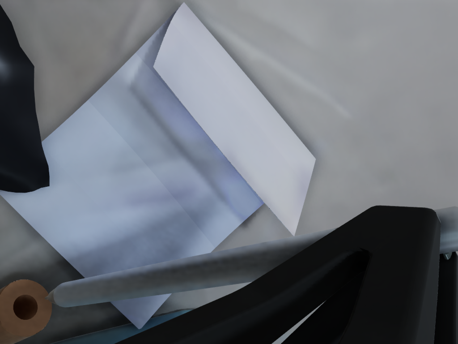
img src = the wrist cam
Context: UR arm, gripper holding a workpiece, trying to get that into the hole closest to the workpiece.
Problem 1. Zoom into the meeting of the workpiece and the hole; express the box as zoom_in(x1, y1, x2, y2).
zoom_in(0, 204, 140, 344)
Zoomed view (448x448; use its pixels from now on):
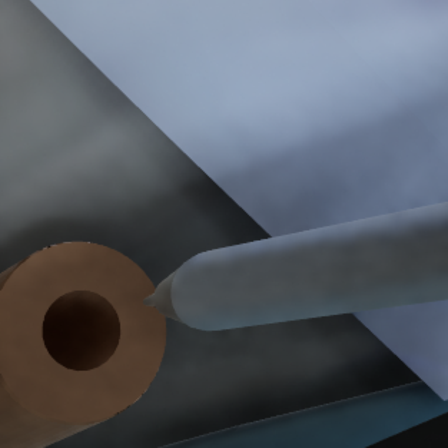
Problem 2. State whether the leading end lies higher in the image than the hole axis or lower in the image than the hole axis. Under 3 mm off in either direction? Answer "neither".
neither
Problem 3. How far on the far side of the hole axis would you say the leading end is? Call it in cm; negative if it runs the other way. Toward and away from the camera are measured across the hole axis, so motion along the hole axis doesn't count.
-0.79
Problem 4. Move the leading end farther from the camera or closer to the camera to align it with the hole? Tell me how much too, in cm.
Farther, 0.79 cm
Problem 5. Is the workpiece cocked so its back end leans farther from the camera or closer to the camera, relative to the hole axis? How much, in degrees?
Farther, 1°
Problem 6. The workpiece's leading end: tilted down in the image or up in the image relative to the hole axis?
Up
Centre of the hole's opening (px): (82, 330)
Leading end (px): (145, 301)
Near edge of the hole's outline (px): (46, 348)
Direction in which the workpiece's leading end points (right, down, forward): [-0.77, 0.24, 0.59]
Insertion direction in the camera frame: [-0.69, 0.39, 0.61]
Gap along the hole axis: 3.08 cm
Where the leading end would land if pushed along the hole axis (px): (27, 363)
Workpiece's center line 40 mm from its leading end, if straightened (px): (341, 200)
